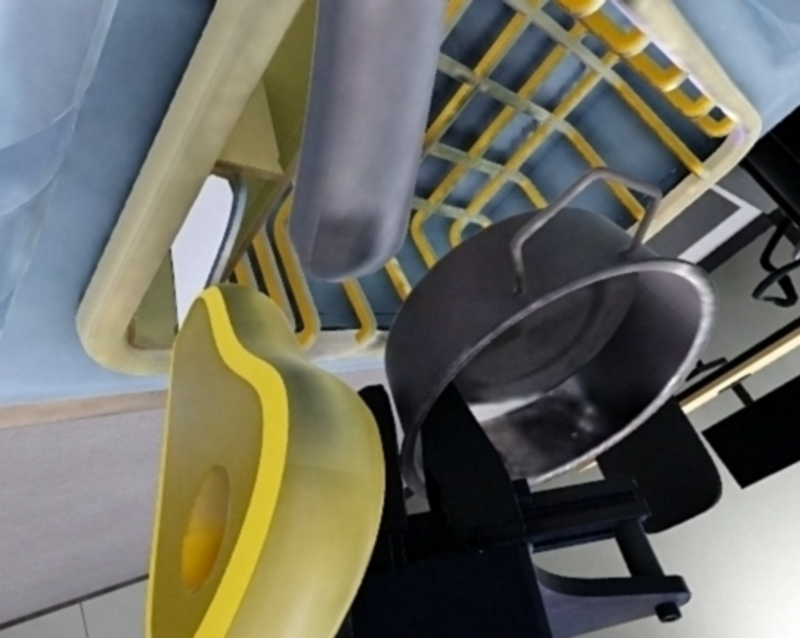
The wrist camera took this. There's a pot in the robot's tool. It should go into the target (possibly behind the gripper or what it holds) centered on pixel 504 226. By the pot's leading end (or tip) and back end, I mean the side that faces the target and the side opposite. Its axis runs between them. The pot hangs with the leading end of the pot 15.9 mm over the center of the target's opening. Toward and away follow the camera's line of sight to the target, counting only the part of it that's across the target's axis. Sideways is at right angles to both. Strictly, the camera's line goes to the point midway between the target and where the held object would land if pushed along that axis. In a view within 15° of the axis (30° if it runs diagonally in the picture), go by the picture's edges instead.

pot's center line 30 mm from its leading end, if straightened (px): [559, 398]
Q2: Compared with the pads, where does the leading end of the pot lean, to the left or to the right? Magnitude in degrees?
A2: left, 13°
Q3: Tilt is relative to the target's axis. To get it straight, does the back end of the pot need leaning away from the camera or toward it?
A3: Away from the camera
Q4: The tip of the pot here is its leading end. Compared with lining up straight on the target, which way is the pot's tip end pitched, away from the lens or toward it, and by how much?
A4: Away from the lens, 15°
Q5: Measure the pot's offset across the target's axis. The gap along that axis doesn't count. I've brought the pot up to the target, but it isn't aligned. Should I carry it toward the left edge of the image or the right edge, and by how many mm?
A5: The right edge, 13.5 mm
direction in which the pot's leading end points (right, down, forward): [-0.40, -0.68, 0.62]
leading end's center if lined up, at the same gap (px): [533, 269]
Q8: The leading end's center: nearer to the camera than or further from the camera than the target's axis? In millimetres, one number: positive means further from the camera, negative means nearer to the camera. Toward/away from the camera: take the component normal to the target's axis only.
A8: 21.2
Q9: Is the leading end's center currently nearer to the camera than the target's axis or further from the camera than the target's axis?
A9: further
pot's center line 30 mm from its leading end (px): [559, 388]
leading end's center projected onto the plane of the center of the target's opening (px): [483, 276]
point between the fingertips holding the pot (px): [401, 396]
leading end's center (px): [508, 316]
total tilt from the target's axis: 16°
